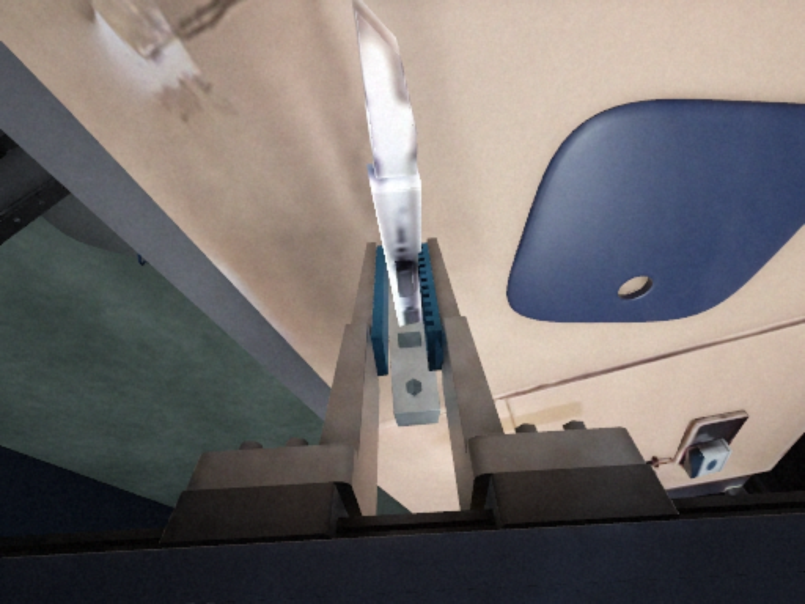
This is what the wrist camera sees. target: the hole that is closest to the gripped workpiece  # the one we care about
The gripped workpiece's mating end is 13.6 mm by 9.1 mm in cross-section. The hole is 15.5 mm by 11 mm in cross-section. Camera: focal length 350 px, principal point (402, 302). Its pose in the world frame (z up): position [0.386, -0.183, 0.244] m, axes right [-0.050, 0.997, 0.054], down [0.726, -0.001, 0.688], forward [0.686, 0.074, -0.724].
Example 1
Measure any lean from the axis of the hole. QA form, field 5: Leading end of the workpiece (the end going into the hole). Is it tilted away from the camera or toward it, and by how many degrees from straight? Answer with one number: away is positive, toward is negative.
9.2°
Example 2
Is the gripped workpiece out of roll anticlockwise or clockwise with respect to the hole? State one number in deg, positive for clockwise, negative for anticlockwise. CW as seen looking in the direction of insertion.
-6.0
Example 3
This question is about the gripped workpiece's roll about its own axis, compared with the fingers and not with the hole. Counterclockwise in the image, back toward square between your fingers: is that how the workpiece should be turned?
No
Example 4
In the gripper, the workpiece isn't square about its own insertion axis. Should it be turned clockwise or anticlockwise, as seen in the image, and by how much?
clockwise, 7.4°
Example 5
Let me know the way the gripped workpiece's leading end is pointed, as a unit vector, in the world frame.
[0.89, 0.11, -0.44]
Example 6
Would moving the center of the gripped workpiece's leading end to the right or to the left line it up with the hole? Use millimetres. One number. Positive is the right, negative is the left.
-0.7
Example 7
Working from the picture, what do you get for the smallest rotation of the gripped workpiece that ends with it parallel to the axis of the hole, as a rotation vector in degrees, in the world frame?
[1, -9, 0]
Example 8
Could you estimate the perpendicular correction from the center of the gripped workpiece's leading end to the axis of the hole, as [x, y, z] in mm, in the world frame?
[0.3, -0.7, 0.7]
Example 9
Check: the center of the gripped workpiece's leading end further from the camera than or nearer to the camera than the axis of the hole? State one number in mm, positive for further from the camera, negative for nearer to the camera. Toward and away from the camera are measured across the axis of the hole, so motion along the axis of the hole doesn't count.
0.7
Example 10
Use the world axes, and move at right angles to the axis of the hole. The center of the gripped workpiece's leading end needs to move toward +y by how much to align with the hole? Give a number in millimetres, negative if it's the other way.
-0.7
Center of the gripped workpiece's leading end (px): (409, 317)
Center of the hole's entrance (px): (409, 339)
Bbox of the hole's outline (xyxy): [397, 331, 422, 348]
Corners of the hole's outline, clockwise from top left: (397, 333), (420, 331), (422, 346), (398, 348)
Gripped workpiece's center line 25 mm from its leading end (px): (408, 303)
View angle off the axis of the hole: 23.0°
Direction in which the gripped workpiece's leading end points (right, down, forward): [0.04, 0.34, 0.94]
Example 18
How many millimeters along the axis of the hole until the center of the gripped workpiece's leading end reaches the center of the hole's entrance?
Can't tell exactly at this size: roughly 26 to 50 mm. A closer look would help.
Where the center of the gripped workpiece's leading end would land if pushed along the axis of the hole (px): (410, 338)
